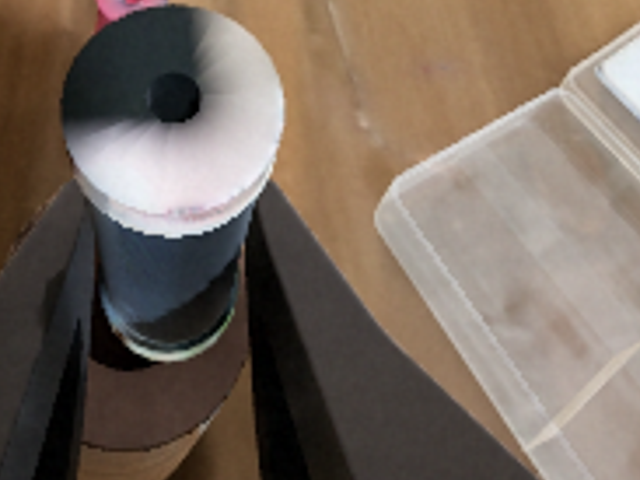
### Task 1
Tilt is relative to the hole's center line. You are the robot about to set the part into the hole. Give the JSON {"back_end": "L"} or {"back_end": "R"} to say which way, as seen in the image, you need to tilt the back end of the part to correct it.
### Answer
{"back_end": "R"}

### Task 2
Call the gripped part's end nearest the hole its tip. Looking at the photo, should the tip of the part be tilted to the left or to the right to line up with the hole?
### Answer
To the left.

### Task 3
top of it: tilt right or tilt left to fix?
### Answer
right

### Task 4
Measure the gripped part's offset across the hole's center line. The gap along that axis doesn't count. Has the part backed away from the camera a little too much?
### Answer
No

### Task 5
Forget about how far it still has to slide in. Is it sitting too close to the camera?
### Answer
Yes

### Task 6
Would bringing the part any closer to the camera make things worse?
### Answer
Yes

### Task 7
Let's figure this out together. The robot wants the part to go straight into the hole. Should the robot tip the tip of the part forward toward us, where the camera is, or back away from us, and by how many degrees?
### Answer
Forward toward us, 6 degrees.

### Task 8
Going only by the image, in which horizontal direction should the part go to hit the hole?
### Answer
Leftward

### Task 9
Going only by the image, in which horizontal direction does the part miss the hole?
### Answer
Rightward

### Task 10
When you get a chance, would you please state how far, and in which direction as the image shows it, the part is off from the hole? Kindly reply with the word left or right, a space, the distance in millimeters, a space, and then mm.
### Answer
right 5 mm
